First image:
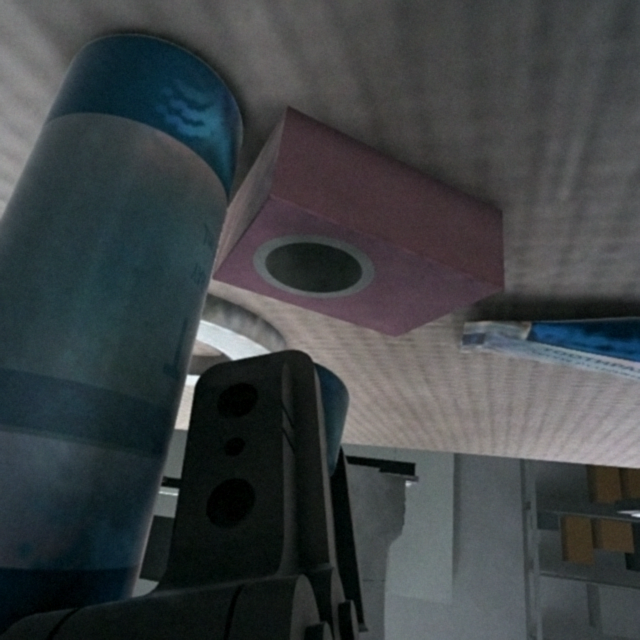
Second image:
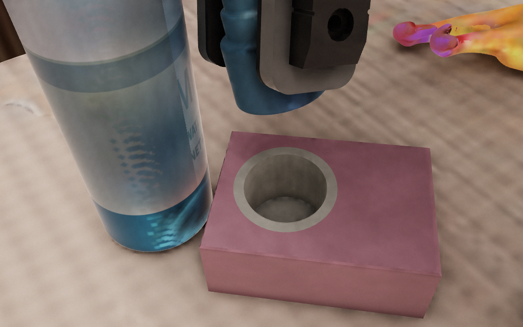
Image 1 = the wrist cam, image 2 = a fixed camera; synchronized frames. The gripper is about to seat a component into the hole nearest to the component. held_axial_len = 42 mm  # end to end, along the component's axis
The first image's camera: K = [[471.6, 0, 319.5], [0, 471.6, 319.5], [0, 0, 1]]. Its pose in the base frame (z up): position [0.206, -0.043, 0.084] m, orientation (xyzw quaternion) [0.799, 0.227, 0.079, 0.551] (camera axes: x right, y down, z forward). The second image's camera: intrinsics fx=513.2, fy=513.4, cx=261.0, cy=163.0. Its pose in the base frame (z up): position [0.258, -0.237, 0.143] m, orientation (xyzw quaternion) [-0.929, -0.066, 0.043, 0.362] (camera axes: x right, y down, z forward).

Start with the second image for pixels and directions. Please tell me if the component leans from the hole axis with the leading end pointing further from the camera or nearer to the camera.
Nearer
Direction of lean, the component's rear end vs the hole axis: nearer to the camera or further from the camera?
Further
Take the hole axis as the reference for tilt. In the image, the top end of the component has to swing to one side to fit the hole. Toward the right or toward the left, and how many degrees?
Toward the right, 12°
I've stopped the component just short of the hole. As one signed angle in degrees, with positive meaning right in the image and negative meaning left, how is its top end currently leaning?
-12°
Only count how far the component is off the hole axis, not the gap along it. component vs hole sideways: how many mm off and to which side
0.9 mm, left
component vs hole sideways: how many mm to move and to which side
0.9 mm, right
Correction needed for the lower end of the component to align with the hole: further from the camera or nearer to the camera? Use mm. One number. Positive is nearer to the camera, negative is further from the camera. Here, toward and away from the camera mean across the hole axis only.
+4.0
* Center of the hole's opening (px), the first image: (313, 270)
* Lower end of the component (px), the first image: (296, 388)
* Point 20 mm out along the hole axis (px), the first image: (302, 344)
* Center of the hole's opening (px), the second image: (285, 186)
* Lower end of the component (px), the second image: (281, 93)
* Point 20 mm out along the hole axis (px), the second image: (285, 137)
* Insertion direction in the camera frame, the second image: [0.03, 0.68, 0.73]
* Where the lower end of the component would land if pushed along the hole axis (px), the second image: (282, 176)
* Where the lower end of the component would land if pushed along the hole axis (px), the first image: (314, 262)
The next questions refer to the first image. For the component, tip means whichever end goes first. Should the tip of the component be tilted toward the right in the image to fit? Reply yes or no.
no
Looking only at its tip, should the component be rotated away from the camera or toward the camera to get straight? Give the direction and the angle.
Toward the camera, 19°
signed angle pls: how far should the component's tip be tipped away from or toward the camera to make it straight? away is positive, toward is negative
-19°
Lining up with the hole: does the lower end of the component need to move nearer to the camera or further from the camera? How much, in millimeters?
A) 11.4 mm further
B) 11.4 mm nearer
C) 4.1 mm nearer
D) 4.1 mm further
D
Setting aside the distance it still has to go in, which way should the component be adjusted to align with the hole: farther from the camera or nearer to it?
Farther
